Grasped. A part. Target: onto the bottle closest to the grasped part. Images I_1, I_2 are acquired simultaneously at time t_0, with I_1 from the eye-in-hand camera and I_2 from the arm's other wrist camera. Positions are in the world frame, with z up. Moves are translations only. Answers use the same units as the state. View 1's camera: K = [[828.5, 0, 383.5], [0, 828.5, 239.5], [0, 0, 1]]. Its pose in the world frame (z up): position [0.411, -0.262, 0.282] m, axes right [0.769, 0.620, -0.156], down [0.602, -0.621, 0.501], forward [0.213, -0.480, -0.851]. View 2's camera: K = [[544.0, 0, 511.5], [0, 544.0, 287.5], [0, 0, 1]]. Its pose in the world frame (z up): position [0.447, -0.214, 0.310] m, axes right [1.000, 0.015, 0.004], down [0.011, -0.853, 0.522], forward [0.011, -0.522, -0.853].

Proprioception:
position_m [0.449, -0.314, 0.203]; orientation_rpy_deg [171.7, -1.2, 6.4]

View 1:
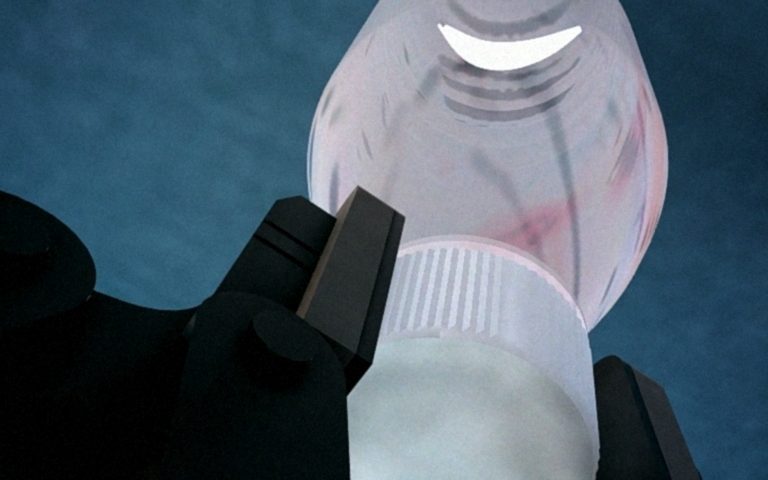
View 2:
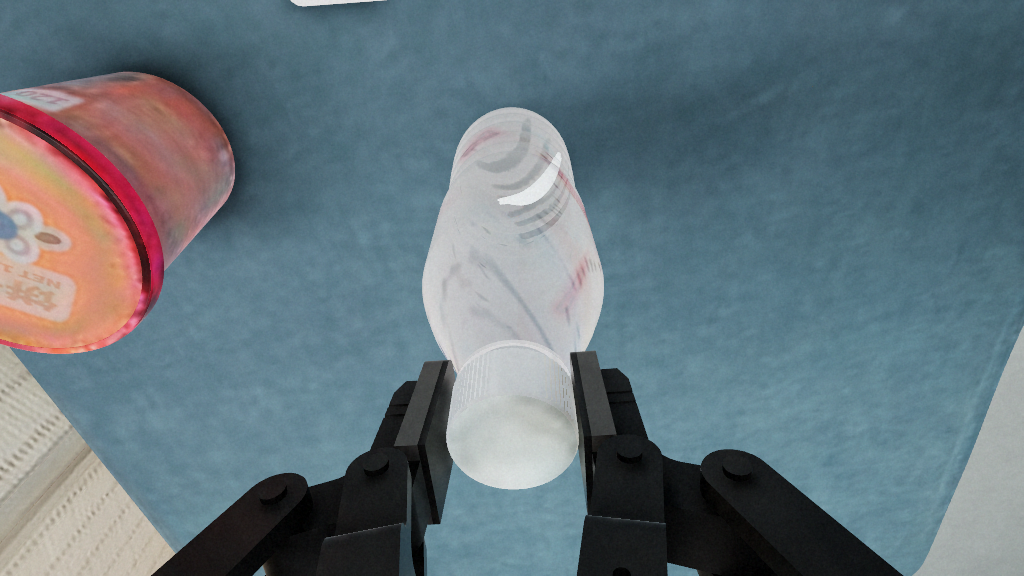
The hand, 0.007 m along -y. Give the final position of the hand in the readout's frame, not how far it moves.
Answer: [0.449, -0.321, 0.203]
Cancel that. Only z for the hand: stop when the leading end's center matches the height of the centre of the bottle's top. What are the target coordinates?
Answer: [0.449, -0.314, 0.201]
